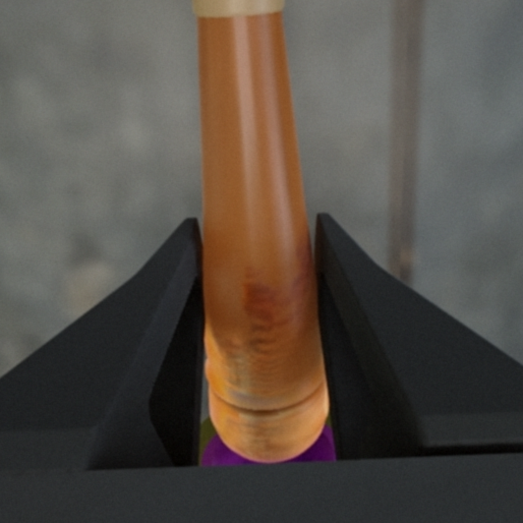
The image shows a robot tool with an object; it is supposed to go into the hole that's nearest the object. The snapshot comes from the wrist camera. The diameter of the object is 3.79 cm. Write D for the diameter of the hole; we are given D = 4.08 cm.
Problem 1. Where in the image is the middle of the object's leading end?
(270, 425)
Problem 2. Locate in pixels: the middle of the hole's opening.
(273, 454)
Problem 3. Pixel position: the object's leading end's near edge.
(274, 465)
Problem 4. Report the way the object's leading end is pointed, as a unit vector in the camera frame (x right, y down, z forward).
[0.05, 0.76, 0.65]
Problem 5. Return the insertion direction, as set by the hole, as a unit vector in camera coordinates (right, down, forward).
[0.07, 0.87, 0.49]
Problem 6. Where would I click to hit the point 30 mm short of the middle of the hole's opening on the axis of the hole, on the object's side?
(266, 379)
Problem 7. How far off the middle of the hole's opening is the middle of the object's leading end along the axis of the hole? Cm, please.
0.9 cm
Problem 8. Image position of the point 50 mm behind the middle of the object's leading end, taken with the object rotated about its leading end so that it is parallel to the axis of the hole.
(258, 285)
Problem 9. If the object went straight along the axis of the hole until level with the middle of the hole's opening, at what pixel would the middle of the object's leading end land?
(272, 445)
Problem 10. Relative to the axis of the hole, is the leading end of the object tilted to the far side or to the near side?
far side
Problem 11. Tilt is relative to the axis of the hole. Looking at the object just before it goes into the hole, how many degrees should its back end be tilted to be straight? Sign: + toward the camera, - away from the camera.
-11.2°
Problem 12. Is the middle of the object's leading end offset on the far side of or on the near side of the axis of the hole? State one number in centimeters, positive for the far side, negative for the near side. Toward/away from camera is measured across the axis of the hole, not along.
+0.5
